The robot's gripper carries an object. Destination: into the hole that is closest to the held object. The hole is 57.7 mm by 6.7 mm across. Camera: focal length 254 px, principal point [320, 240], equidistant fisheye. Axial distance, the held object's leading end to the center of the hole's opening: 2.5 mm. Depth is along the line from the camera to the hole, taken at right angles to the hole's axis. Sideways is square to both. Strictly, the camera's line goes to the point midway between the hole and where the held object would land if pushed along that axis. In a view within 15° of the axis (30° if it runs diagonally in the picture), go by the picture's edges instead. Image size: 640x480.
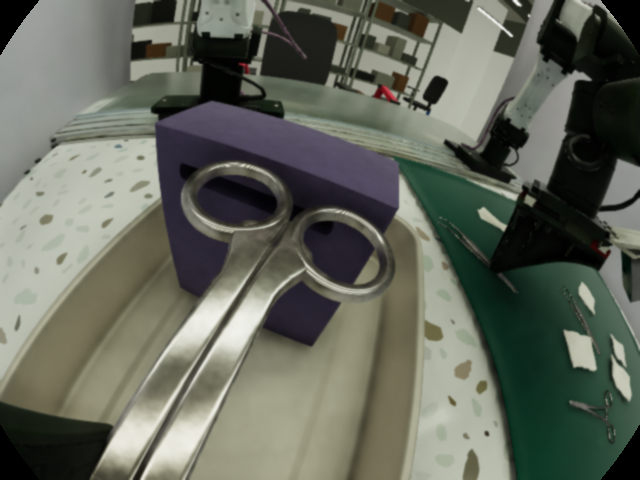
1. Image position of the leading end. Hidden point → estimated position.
[309, 192]
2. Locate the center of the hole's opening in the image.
[247, 195]
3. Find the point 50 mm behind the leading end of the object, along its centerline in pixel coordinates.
[202, 360]
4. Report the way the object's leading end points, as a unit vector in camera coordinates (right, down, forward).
[0.28, -0.61, 0.74]
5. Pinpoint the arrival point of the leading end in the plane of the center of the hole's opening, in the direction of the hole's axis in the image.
[312, 188]
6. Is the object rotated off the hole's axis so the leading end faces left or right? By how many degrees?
right, 1°
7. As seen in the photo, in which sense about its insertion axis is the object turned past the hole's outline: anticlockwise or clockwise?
clockwise
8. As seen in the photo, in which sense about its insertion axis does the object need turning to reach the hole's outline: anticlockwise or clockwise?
anticlockwise
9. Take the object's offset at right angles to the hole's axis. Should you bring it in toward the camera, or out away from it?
Out away from it
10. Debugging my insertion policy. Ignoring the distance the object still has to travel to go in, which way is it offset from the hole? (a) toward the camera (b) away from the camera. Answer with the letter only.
a
